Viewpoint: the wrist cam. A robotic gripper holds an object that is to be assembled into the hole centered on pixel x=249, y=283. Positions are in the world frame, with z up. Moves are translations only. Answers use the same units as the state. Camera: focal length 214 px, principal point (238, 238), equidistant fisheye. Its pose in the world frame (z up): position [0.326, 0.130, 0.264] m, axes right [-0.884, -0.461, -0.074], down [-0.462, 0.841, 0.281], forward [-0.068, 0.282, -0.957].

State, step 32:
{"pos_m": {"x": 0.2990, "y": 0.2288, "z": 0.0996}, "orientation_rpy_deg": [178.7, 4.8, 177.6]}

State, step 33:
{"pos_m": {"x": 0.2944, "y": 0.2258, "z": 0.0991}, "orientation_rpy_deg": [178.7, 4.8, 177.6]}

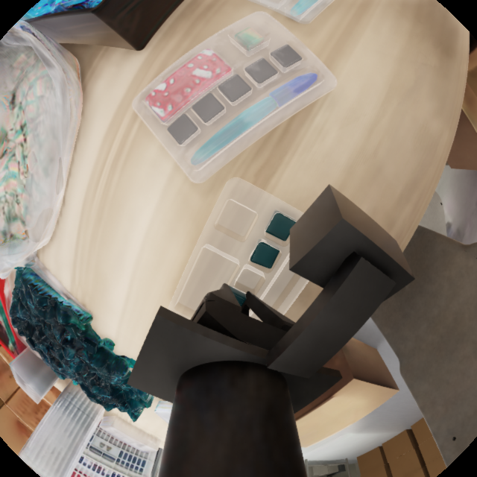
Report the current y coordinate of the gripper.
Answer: 0.2258 m

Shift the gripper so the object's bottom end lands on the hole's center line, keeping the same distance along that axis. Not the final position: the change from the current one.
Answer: {"x": -0.0081, "y": -0.0189, "z": 0.0000}

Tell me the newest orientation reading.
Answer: [178.7, 4.8, 177.6]

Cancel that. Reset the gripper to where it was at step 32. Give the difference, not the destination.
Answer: {"x": 0.0046, "y": 0.0030, "z": 0.0005}
